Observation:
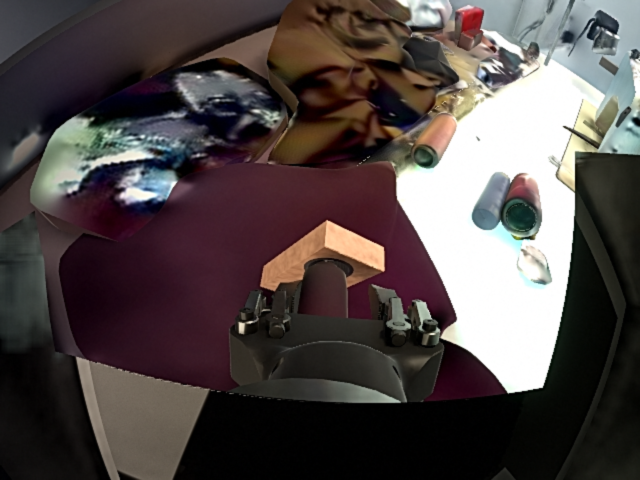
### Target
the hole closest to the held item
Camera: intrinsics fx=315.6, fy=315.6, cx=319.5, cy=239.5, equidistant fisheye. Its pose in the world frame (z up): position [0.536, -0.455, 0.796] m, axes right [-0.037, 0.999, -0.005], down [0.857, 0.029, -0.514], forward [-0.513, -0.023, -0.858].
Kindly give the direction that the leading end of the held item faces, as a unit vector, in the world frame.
[-0.97, 0.04, -0.22]

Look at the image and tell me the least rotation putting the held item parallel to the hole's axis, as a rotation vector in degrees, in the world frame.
[1, 13, 0]

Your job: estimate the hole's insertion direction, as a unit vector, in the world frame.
[-1.00, 0.05, 0.00]

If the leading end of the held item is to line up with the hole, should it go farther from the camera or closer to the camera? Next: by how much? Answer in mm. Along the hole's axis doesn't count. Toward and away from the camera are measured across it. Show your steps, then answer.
Leading end at (325, 268), hole at (328, 269)
Gap along the axis ≈ 6.6 mm
Pushed straight in, it lands at (326, 260)
Its miss has a component of 8.8 px closer to the camera
Scale that way ≈ 0.55 px/mm
Offset = 8.8 / 0.55 = 16.0 mm
Final answer: 16.0 mm farther

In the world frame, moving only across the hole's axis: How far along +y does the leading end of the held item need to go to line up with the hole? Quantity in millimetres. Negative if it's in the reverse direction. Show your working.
Move right ≈ 2.4 mm, along [0.05, 1.00, -0.02]
Move farther from the camera ≈ 15.9 mm, along [0.00, -0.02, -1.00]
y: 2.4 × 1.0 + 15.9 × -0.02 = 2.1 mm
Final answer: 2.1

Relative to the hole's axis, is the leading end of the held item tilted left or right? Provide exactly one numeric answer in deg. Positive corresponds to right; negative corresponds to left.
0

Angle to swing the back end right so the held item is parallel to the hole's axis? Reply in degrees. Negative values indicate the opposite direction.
0

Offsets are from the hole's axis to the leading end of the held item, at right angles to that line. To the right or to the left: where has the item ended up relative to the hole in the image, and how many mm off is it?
To the left, 2.4 mm

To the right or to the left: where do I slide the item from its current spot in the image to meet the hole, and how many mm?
To the right, 2.4 mm

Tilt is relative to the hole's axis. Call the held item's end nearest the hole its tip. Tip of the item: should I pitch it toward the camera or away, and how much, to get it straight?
Toward, 13°

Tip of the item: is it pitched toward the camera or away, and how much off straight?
Away, 13°
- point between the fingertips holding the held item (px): (336, 285)
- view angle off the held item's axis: 51°
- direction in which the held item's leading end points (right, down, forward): [0.08, -0.72, 0.69]
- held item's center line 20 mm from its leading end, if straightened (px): (323, 292)
